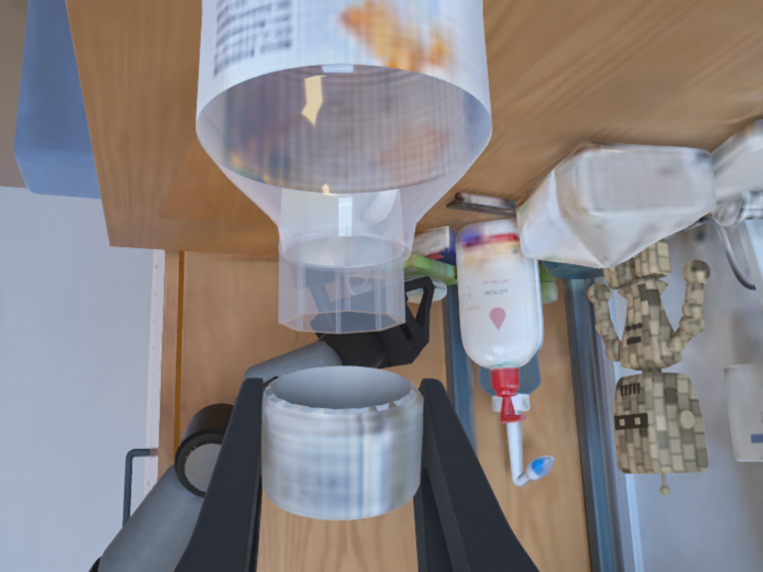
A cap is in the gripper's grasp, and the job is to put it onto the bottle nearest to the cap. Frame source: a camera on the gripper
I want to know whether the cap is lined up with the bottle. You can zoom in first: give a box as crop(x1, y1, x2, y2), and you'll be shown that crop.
crop(170, 220, 500, 550)
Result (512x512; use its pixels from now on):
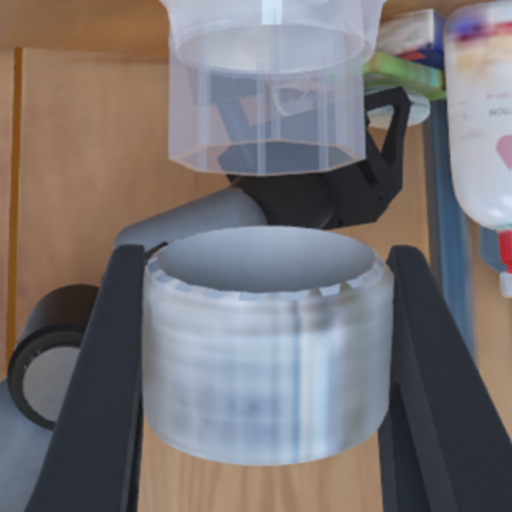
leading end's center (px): (266, 256)
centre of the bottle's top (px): (268, 159)
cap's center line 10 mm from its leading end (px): (266, 338)
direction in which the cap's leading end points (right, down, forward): [0.01, -0.99, -0.17]
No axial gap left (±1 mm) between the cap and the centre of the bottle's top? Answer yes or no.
no
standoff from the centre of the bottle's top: 12.5 mm
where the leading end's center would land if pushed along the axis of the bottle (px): (265, 149)
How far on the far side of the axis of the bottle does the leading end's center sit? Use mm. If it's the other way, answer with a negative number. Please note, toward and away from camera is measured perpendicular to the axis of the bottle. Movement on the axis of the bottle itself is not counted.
-6.0
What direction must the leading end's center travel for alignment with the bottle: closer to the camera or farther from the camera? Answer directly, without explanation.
farther
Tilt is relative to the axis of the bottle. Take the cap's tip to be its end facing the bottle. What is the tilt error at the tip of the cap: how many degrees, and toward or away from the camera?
24° toward the camera
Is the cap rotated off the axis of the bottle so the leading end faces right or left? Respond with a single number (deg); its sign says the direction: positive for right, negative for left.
1
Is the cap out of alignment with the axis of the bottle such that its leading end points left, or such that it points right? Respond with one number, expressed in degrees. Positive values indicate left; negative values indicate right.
-1
